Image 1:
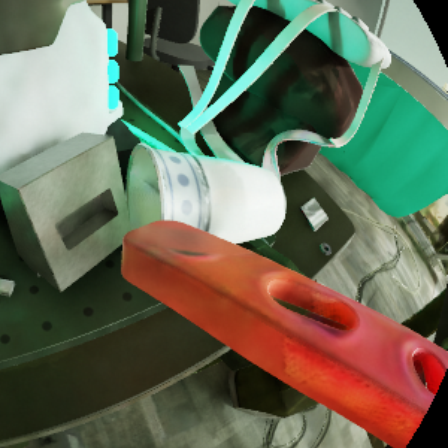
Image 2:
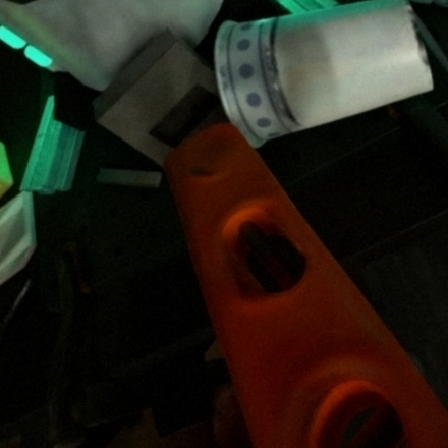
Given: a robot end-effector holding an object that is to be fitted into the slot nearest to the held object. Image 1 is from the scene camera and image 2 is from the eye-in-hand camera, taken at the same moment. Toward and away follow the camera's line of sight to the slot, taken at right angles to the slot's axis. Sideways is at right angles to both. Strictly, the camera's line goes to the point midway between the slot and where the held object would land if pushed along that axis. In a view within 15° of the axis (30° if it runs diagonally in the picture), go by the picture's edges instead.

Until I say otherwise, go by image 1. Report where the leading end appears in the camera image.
(141, 242)
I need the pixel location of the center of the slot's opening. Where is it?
(89, 218)
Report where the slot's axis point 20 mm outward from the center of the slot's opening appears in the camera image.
(116, 232)
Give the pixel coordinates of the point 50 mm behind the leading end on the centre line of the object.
(242, 294)
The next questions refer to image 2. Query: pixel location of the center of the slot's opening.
(185, 116)
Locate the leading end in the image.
(203, 146)
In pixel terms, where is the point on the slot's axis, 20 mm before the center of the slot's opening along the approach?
(194, 133)
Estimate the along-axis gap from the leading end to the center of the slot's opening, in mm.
34.9 mm
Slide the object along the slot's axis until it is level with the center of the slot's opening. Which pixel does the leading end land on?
(185, 115)
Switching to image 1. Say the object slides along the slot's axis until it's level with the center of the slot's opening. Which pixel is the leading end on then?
(90, 217)
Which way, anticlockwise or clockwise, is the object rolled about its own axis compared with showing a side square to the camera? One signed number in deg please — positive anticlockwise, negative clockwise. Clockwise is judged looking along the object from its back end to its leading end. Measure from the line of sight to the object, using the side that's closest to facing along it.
33
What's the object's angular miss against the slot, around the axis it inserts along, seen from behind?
19 degrees clockwise
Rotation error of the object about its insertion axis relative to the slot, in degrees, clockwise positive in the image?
+19
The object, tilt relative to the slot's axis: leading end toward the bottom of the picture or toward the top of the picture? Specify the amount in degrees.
up, 1°
